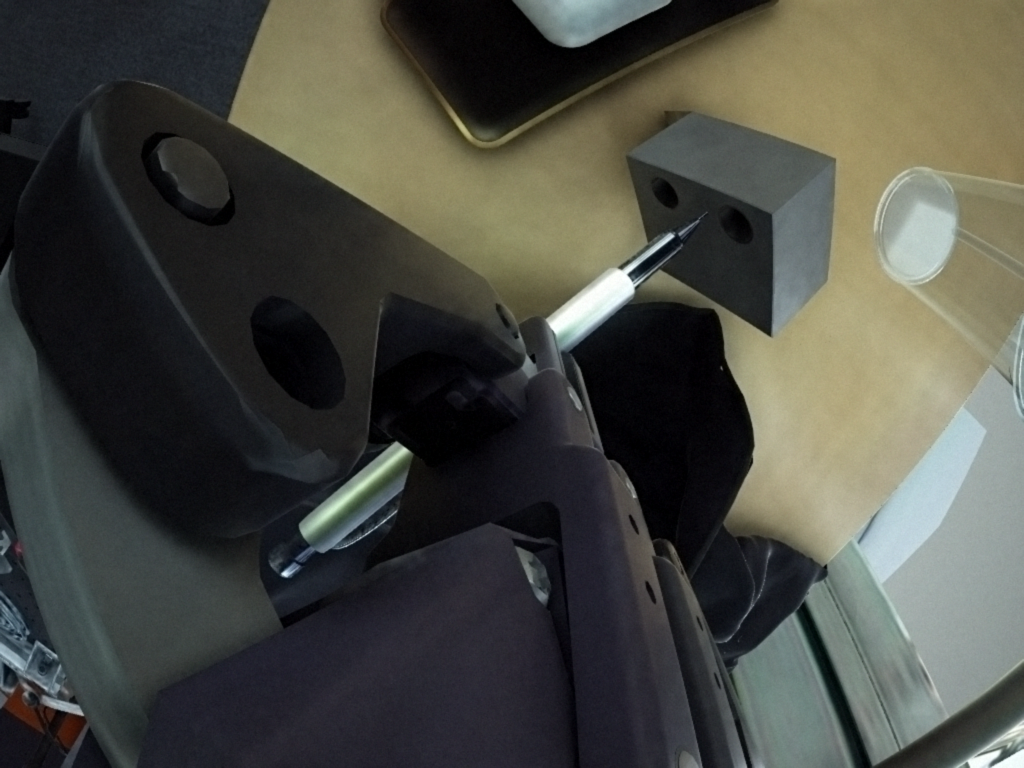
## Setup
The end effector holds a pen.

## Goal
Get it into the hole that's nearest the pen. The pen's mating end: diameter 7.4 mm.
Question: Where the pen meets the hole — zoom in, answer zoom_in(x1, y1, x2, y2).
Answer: zoom_in(600, 140, 780, 320)
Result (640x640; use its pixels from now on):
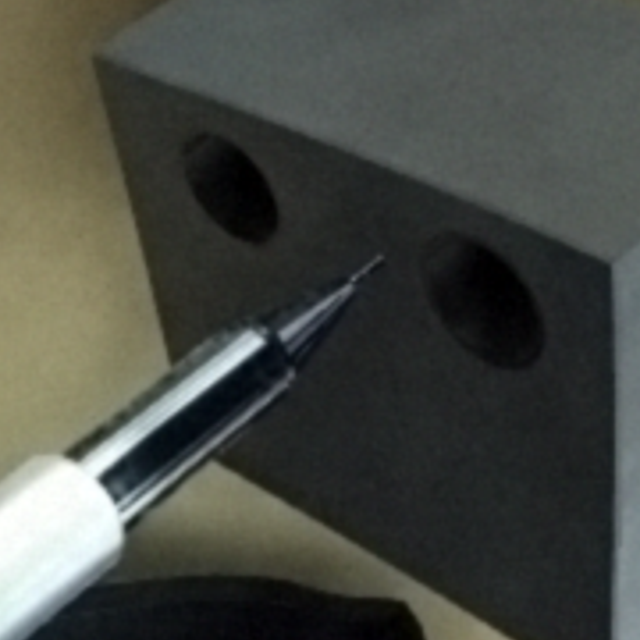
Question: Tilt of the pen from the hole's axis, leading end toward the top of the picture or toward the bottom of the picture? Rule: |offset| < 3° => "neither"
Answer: neither
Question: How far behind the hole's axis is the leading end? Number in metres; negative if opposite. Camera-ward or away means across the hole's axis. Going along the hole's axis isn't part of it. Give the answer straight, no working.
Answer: 0.0042
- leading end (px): (379, 260)
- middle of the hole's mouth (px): (481, 301)
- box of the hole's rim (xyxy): [426, 238, 538, 362]
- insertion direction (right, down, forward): [0.77, -0.62, 0.11]
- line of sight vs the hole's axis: 53.3°
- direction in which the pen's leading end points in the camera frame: [0.76, -0.63, 0.13]
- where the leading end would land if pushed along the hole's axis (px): (398, 246)
